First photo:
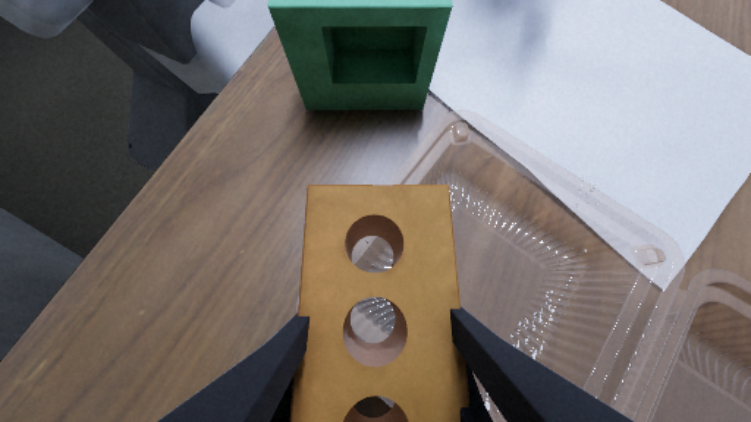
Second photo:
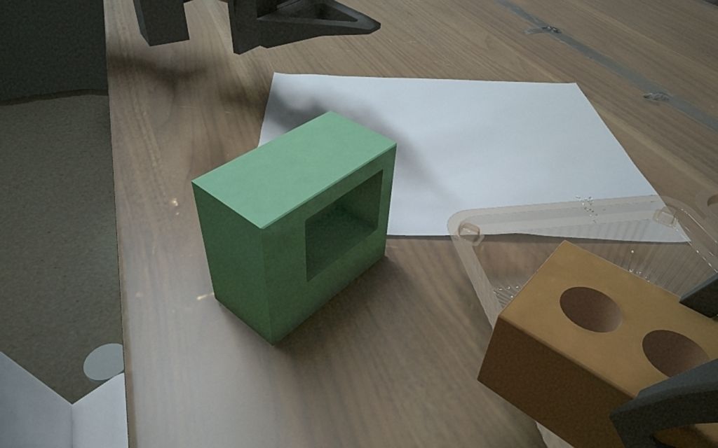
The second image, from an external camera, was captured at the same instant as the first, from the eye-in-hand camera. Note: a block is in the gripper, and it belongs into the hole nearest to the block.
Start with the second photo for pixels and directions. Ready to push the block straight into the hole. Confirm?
No. Shift the block 8.1 mm down in the image and 9.7 mm farther from the camera. Then push it straight in.
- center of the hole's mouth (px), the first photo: (374, 58)
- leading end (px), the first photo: (376, 200)
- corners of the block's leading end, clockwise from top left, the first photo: (306, 183), (449, 183), (427, 212), (323, 212)
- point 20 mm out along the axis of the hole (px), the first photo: (374, 87)
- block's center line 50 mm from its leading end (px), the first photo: (378, 322)
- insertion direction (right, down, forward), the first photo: [-0.02, -0.96, 0.28]
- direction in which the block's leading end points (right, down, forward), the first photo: [-0.01, -0.96, 0.29]
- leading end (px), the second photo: (520, 308)
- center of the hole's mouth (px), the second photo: (345, 225)
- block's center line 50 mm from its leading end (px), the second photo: (652, 385)
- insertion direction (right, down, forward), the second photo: [-0.76, -0.46, 0.47]
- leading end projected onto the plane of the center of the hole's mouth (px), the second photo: (345, 205)
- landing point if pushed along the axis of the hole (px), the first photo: (373, 39)

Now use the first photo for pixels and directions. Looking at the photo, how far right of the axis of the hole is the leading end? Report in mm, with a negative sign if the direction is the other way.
-0.2

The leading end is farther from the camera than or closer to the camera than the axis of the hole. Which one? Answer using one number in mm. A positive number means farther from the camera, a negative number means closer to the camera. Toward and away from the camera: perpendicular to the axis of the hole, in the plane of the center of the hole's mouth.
-12.6

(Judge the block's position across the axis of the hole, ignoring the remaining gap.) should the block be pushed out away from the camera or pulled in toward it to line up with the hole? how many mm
pushed out away from the camera, 12.6 mm
